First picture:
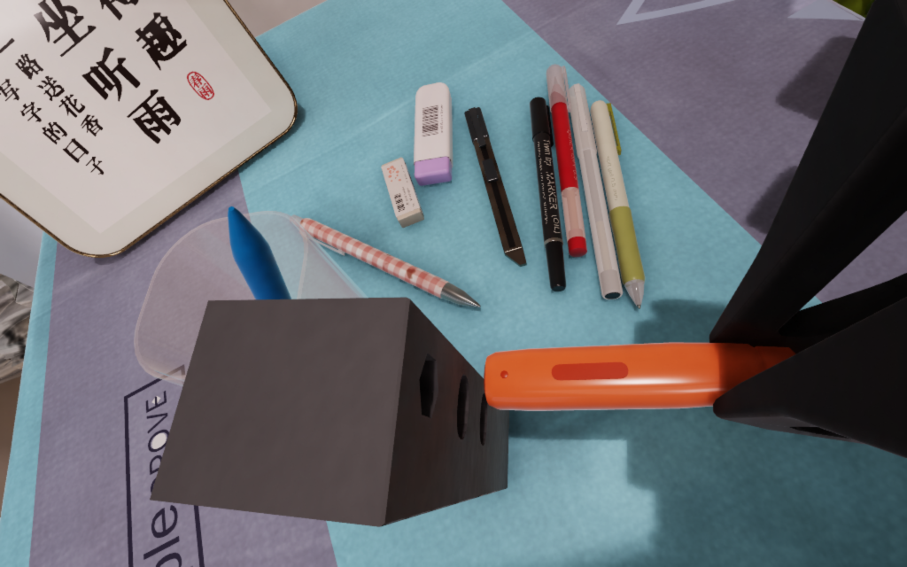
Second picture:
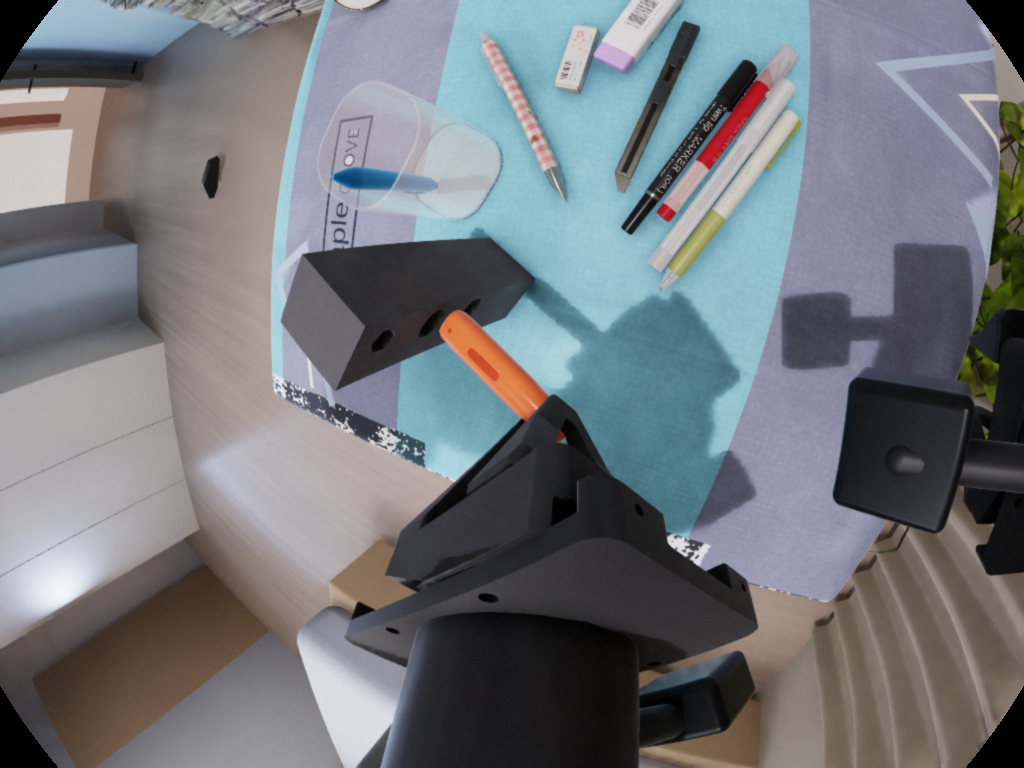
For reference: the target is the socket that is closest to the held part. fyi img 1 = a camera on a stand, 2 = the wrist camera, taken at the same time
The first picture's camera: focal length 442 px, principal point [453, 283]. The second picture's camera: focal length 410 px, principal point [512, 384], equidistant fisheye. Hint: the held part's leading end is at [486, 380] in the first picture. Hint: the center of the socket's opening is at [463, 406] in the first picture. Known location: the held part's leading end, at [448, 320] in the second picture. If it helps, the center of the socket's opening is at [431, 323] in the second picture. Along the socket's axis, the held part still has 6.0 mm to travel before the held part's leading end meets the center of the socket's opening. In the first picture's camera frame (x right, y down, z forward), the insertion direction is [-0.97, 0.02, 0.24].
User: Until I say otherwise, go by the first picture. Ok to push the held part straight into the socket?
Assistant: No. Tilt the held part's back end 3° down in the image and 3° away from the camera, pivoting on its leading end. Move the held part 7.0 mm down in the image and 1.7 mm toward the camera. Then guide it straight in.
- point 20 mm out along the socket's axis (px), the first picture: [538, 409]
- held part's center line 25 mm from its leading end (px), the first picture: [581, 377]
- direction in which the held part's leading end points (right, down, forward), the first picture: [-0.96, 0.09, 0.28]
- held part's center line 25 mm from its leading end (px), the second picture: [487, 358]
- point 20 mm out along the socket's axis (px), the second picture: [461, 353]
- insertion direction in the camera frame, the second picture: [-0.70, -0.70, 0.10]
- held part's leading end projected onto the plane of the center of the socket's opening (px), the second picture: [440, 311]
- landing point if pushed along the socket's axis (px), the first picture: [465, 380]
